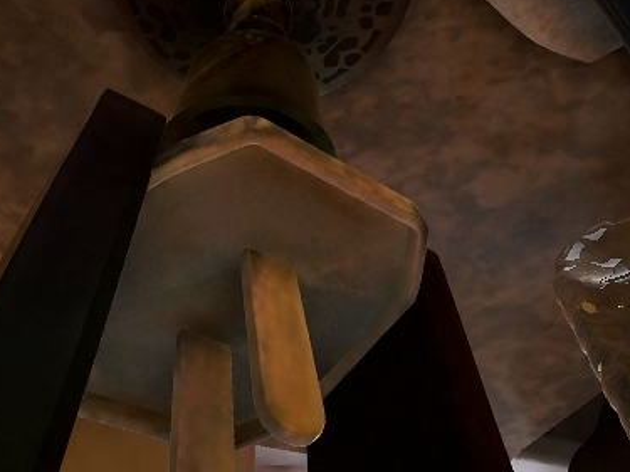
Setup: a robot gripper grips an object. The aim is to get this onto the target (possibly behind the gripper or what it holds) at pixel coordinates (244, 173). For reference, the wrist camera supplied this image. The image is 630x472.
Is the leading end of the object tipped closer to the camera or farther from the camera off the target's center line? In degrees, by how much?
Farther, 9°
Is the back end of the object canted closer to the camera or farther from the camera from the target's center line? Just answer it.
Closer
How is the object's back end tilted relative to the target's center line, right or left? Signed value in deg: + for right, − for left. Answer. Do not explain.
7
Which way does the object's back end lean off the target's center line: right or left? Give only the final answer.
Right
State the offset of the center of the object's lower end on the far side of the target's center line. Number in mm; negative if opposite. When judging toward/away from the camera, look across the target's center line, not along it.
-4.3
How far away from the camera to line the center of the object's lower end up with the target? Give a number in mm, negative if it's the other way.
4.3
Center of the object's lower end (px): (234, 292)
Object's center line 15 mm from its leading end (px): (243, 435)
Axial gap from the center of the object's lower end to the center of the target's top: 23.7 mm
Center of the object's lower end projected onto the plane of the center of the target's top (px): (246, 152)
